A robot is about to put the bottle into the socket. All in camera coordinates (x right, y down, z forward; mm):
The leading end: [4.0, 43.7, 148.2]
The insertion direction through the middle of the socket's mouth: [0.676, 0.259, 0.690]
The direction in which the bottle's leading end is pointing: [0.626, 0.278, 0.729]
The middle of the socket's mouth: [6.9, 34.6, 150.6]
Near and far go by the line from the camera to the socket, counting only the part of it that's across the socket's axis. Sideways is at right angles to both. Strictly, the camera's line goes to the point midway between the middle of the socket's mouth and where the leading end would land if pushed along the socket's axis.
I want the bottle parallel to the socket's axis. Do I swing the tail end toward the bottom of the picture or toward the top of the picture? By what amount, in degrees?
down, 0.9°

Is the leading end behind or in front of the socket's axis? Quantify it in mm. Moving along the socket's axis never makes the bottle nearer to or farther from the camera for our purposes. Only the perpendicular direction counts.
behind, 1.3 mm

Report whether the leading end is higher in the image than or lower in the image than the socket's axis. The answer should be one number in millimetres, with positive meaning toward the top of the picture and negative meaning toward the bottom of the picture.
-9.7

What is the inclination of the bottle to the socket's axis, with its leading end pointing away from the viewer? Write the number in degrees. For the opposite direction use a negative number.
+3.7
